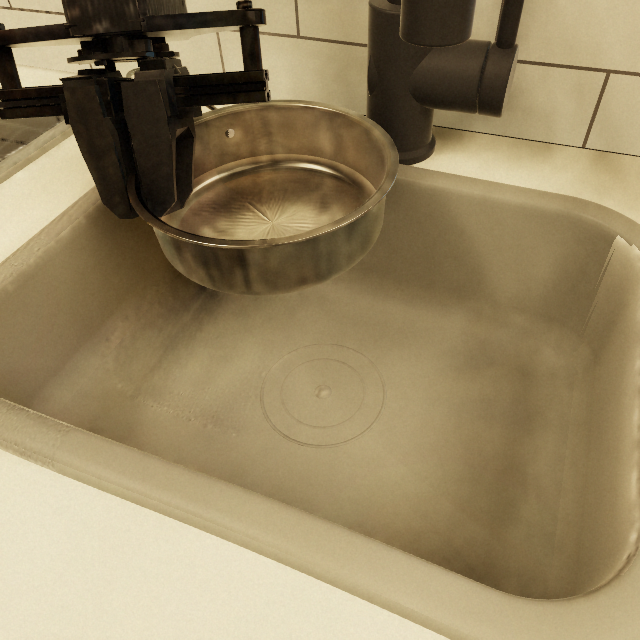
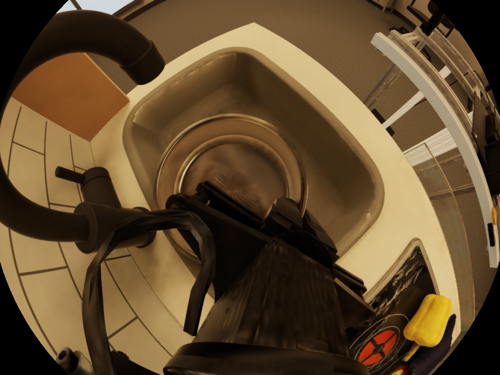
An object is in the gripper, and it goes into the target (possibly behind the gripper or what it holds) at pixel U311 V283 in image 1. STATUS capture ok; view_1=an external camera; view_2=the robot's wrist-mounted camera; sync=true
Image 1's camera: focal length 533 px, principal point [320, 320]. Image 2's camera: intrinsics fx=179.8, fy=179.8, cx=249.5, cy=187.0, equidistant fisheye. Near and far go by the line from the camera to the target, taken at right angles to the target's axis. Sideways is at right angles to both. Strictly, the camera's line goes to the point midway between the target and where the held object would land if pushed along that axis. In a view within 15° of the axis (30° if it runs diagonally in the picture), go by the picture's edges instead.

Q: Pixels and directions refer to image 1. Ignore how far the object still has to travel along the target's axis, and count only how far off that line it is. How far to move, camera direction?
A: 35.6 mm toward the camera.
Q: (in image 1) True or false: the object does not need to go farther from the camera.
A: True
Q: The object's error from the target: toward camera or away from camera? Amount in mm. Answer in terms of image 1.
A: Away from camera, 35.6 mm.
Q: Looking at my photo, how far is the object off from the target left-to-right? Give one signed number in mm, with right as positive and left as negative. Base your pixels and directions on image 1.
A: -12.1 mm
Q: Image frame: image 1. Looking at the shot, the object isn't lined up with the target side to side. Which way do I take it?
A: Right
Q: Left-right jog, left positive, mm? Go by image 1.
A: -12.1 mm
